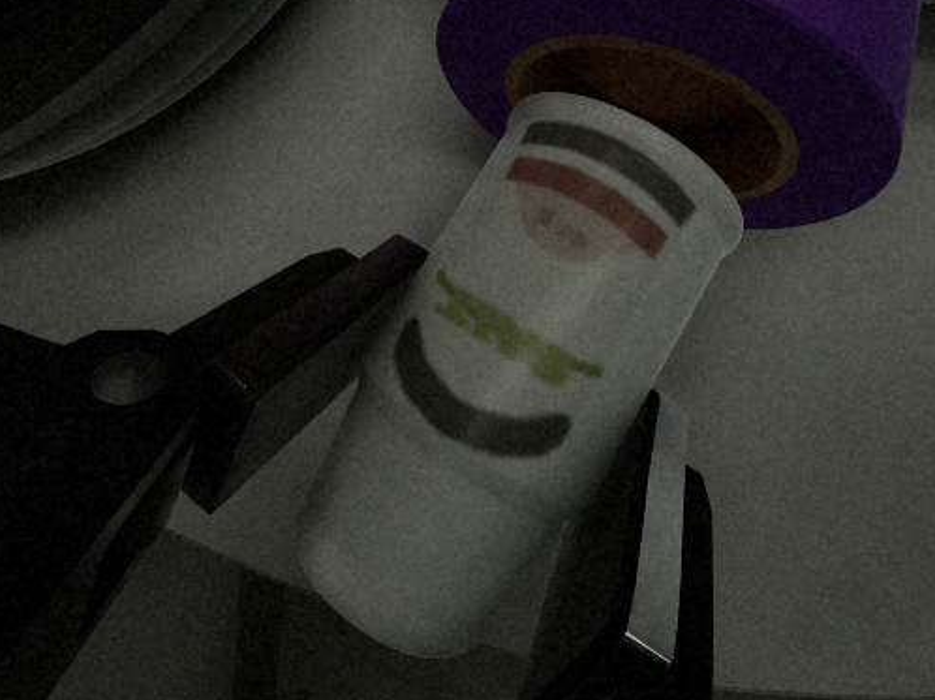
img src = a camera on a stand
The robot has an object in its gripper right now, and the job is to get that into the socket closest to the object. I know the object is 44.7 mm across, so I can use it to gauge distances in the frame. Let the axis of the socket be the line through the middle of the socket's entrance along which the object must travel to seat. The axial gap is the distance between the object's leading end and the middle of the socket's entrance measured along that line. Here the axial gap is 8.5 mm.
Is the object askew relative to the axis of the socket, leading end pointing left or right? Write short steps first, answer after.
Leading end at [623, 173]
50 mm back along its center line: [463, 444]
If it were straight, that would be at [518, 475]
The difference has a component of 62.8 px left
At about 6.89 px/mm, that's 62.8 / 6.89 = 9.1 mm
Its rear end leans asin(9.1 / 50) = 10° that way, so its leading end points right
Answer: right
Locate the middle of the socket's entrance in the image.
[641, 133]
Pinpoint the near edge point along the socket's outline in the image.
[667, 58]
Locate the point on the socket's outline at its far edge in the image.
[624, 181]
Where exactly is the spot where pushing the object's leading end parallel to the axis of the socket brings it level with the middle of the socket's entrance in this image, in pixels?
[637, 133]
